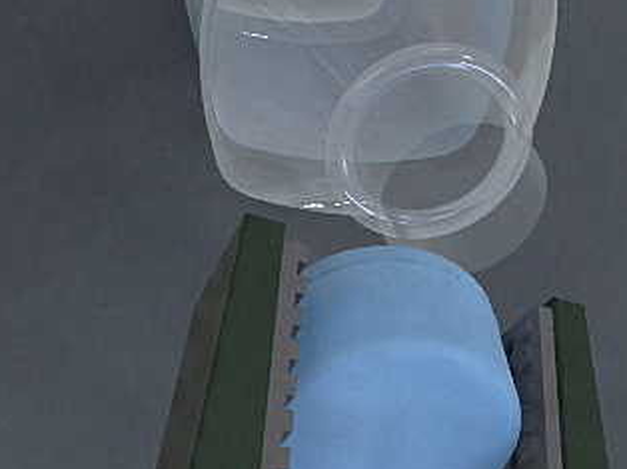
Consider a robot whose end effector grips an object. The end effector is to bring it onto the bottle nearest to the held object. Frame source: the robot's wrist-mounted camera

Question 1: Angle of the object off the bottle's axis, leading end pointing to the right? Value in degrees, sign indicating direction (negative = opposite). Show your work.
Leading end at [377, 342]
10 mm back along its center line: [386, 394]
If it were straight, that would be at [395, 391]
The difference has a component of 10.1 px to the left
At about 8.09 px/mm, that's 10.1 / 8.09 = 1.2 mm
Its rear end leans asin(1.2 / 10) = 7° that way, so its leading end points to the right
=> 7
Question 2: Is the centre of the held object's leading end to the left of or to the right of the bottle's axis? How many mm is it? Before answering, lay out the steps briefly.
Leading end at [377, 342], bottle at [431, 148]
Gap along the axis ≈ 33.7 mm
Pushed straight on, it lands at [326, 212]
Its miss has a component of 122.7 px to the left
Scale that way ≈ 6.41 px/mm
Offset = 122.7 / 6.41 = 19.1 mm
=> 19.1 mm left
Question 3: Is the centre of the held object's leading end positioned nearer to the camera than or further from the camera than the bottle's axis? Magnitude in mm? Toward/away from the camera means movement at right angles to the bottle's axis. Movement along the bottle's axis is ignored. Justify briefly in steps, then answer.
Leading end at [377, 342], bottle at [431, 148]
Gap along the axis ≈ 33.7 mm
Pushed straight on, it lands at [326, 212]
Its miss has a component of 12.1 px further from the camera
Scale that way ≈ 5.48 px/mm
Offset = 12.1 / 5.48 = 2.2 mm
=> 2.2 mm further
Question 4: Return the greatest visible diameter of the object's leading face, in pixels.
241
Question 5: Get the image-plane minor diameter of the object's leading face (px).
182
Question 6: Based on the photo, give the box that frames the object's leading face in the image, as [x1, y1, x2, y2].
[254, 243, 493, 428]
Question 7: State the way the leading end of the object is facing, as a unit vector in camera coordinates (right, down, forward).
[-0.17, -0.61, 0.77]
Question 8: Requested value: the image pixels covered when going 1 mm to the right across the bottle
6.4
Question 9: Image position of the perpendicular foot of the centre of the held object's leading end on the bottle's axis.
[502, 266]
